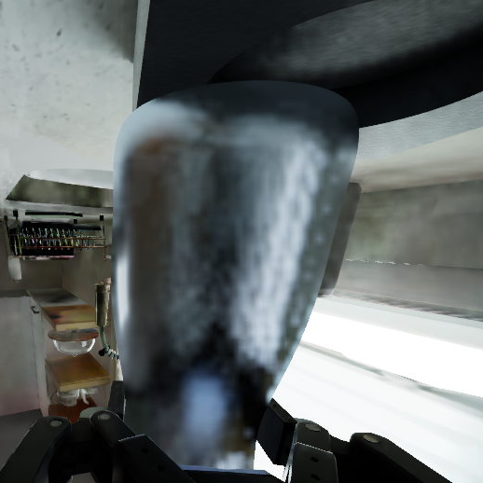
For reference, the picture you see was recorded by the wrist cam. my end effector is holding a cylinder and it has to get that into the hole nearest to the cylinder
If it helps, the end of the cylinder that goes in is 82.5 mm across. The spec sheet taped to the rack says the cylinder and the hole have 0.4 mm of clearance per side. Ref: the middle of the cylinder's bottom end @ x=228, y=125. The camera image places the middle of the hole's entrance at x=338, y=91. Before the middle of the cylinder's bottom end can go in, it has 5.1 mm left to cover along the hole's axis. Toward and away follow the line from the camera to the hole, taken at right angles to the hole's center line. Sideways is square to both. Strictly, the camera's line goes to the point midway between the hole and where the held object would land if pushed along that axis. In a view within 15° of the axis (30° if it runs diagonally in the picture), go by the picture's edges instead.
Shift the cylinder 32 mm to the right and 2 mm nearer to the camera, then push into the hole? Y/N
Yes. It's already straight, so go ahead.

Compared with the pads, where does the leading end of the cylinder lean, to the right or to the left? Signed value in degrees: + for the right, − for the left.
-1

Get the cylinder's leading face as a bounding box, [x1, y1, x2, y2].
[125, 75, 355, 150]

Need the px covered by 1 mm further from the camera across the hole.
1.6

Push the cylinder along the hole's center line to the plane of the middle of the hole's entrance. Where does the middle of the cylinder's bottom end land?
x=230, y=107

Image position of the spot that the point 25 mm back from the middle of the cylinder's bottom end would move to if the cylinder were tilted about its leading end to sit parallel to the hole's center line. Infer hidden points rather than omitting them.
x=218, y=203

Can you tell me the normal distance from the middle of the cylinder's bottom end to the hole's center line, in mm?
32
